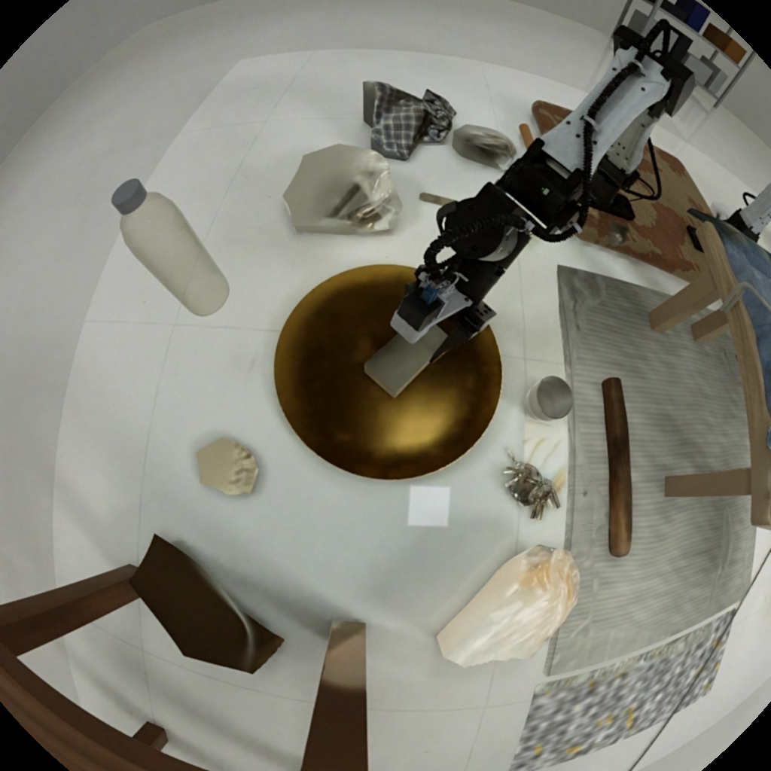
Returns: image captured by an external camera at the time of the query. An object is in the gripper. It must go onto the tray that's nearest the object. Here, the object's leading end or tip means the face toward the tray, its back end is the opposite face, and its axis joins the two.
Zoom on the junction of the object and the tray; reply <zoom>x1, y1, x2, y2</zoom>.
<zoom>340, 300, 480, 440</zoom>
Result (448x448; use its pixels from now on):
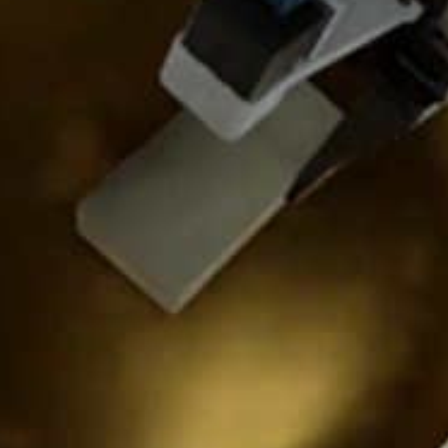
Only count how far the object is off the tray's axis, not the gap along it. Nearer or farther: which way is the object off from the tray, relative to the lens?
Farther
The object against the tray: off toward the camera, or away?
away
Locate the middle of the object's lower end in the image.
[212, 189]
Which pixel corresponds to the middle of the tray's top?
[234, 221]
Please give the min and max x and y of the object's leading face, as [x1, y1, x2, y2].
[77, 70, 341, 319]
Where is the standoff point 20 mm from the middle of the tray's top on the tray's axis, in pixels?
[239, 206]
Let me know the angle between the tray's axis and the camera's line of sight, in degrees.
18°
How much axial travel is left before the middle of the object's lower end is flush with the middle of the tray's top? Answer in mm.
Unclear at this size: about 0 to 43 mm. A closer look would help.
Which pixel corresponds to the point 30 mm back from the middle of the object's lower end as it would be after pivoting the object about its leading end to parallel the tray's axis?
[219, 165]
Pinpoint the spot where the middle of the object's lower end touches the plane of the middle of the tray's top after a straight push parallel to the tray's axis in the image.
[212, 191]
